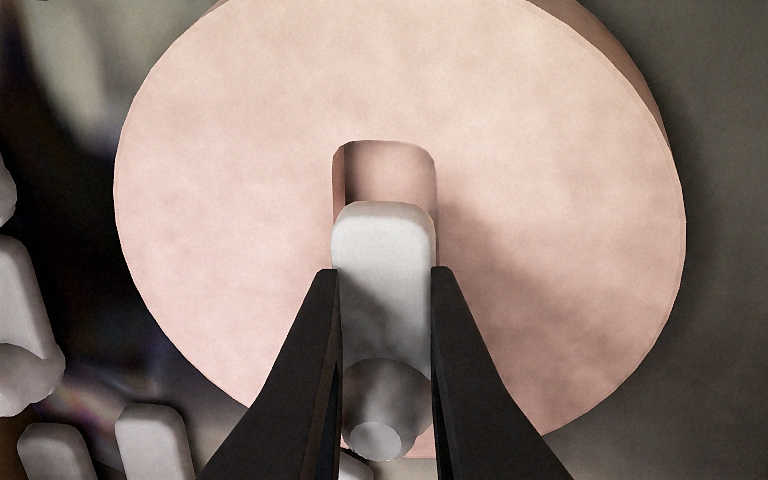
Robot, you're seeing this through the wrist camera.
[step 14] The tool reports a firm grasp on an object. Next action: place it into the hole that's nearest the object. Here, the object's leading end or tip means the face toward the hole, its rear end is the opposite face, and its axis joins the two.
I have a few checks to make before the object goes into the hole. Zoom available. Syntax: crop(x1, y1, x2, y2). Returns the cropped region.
crop(200, 40, 600, 440)
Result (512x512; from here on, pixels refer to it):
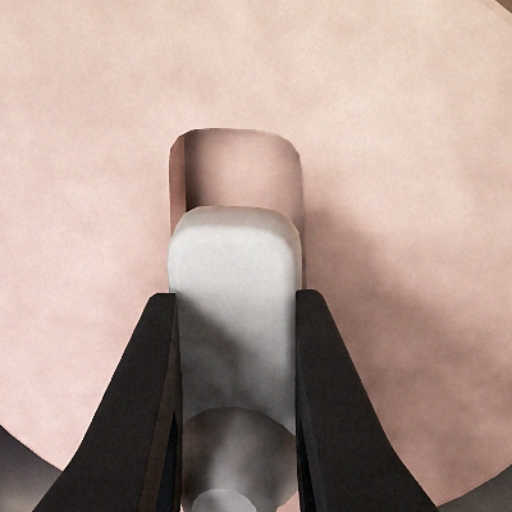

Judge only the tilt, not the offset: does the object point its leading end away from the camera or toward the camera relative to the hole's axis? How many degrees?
Away, 2 degrees

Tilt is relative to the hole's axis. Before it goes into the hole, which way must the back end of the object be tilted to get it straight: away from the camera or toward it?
The back end must be tilted 2° away from the camera.

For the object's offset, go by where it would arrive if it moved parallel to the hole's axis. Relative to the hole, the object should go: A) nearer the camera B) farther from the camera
A
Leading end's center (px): x=243, y=347
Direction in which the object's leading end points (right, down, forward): [0.16, -0.50, 0.85]
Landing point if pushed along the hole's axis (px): x=257, y=292
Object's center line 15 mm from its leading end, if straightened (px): x=225, y=416
